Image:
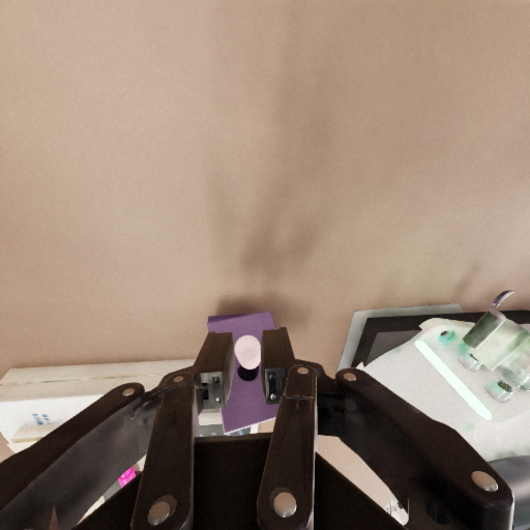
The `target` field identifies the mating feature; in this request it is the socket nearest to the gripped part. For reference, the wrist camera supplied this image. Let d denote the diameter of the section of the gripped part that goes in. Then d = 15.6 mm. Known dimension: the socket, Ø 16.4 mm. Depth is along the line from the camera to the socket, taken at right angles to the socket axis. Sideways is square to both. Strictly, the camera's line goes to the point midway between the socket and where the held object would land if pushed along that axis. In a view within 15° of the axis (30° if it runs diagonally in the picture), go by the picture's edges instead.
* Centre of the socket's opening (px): (248, 369)
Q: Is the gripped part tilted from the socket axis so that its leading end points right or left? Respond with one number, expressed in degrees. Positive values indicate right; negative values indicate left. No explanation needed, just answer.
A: 6
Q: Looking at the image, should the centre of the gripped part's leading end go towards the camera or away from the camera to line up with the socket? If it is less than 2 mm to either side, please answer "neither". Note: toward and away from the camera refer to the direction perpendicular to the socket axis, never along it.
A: Towards
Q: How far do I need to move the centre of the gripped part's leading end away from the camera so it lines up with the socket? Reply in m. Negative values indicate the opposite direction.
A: -0.0025
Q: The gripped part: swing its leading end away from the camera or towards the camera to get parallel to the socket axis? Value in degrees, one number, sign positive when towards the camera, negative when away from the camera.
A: 9
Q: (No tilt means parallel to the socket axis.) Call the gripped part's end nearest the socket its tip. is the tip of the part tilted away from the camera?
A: yes
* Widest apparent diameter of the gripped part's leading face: 23 px
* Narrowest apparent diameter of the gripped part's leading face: 22 px
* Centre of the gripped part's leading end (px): (249, 357)
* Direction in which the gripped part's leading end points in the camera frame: [0.00, 0.48, 0.88]
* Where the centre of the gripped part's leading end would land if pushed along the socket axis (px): (246, 365)
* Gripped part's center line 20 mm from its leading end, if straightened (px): (253, 348)
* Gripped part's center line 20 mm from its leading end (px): (248, 352)
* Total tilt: 11°
